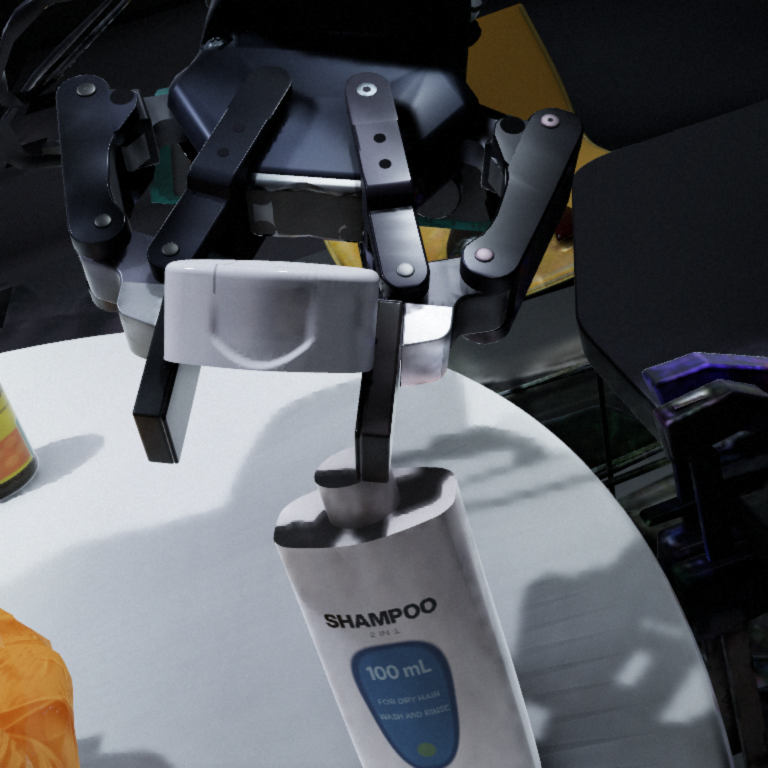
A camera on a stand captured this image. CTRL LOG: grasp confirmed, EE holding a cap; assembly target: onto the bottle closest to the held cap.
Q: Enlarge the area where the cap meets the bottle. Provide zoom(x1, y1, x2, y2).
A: zoom(150, 230, 500, 580)
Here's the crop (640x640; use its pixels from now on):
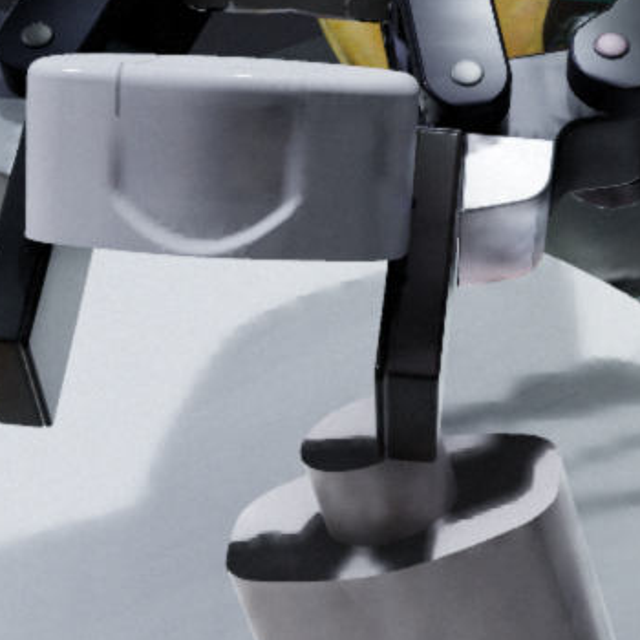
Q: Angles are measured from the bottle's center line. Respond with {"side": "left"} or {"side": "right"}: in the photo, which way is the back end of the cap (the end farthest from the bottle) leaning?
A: {"side": "right"}
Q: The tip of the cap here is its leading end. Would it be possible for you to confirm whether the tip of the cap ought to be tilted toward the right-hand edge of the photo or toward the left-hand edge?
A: It ought to be tilted toward the right-hand edge.
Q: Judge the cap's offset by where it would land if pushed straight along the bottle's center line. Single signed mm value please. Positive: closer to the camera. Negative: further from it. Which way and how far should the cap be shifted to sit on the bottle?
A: -2
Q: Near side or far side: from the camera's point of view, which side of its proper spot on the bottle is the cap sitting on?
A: Near side
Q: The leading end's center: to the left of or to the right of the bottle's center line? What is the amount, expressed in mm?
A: Left, 9 mm
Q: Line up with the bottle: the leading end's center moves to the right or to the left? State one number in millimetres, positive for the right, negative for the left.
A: 9
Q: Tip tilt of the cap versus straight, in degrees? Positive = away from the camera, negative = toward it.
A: -13°
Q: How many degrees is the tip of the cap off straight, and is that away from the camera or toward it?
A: 13°, toward the camera
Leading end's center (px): [220, 241]
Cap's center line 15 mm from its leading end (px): [224, 117]
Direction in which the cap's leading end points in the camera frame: [-0.05, 0.99, 0.16]
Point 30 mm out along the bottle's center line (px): [295, 227]
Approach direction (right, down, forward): [0.28, 0.86, 0.42]
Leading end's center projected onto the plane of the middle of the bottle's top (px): [302, 464]
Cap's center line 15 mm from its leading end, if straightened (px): [179, 129]
